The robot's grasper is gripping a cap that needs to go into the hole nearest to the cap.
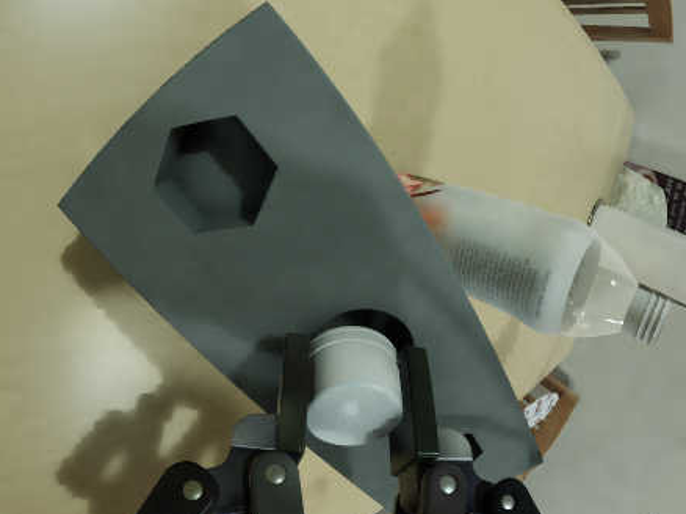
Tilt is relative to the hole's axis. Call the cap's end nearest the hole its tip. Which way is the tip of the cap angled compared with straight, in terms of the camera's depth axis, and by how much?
Toward the camera, 5°

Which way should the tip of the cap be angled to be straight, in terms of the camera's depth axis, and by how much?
Away from the camera, 5°

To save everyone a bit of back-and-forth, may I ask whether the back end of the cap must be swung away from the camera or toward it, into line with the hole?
Toward

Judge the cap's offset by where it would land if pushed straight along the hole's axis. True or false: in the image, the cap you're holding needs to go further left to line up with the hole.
False

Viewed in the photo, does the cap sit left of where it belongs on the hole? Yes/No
Yes
